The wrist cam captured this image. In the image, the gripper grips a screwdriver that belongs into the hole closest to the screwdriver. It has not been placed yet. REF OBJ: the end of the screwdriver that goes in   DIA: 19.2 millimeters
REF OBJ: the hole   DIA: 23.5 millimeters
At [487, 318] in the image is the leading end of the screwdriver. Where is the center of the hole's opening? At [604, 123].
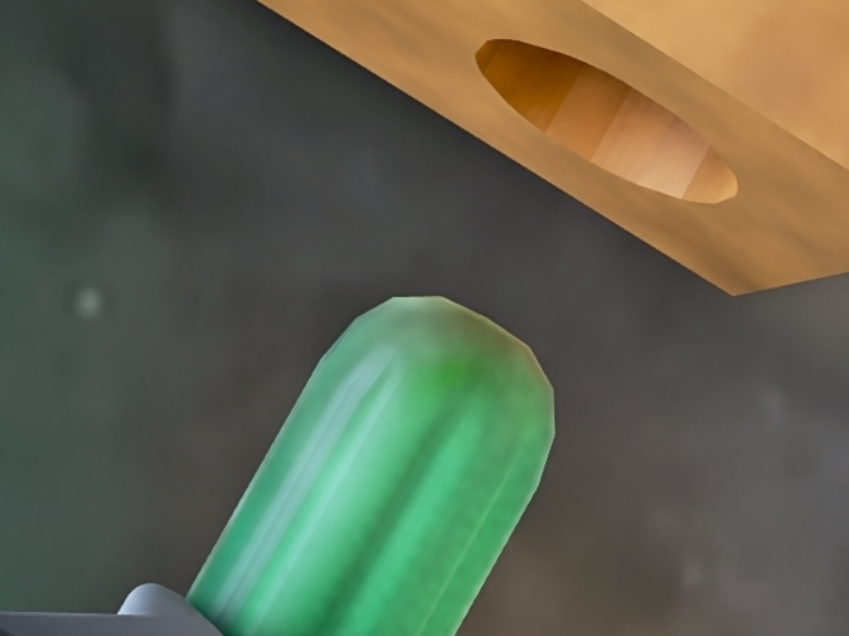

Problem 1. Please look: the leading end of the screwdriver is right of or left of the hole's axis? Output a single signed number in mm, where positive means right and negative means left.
0

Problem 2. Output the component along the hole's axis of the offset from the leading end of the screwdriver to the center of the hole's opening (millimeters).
18

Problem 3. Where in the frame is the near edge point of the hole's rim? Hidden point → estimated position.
[627, 83]

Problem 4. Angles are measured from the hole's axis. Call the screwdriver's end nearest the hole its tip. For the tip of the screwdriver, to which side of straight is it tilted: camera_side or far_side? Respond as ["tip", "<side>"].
["tip", "camera_side"]

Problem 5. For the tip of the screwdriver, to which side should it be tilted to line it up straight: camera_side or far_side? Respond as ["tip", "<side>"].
["tip", "far_side"]

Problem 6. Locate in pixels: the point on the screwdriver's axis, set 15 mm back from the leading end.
[391, 486]

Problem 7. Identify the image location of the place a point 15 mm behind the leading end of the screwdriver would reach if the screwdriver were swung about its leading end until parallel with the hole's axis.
[389, 488]

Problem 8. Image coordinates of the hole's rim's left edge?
[475, 51]

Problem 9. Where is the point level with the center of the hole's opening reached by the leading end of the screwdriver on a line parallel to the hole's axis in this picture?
[599, 121]
